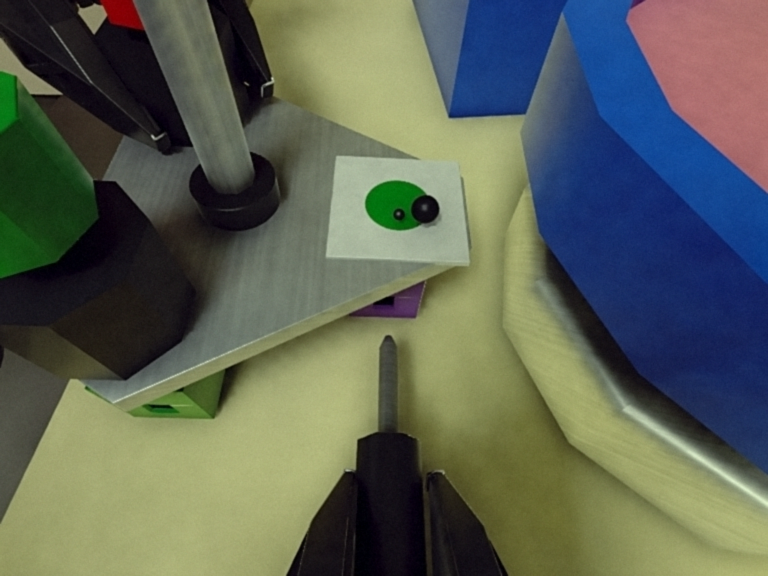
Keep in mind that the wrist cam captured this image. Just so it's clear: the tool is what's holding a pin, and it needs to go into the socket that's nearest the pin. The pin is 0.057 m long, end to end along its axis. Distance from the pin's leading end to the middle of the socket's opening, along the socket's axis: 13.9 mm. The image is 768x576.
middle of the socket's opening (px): (383, 302)
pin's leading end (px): (388, 336)
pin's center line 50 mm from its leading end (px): (388, 550)
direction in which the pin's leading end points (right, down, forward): [0.01, -0.76, 0.66]
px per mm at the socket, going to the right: 3.3
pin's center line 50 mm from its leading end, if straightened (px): (385, 553)
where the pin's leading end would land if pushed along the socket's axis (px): (389, 291)

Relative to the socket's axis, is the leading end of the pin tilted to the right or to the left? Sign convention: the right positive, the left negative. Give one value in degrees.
-1

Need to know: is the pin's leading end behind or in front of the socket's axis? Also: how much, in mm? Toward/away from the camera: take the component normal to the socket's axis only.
in front, 6.0 mm

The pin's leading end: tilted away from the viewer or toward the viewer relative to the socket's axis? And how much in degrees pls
away, 10 deg

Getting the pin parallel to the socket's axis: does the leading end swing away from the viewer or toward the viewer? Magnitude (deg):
toward, 10 deg
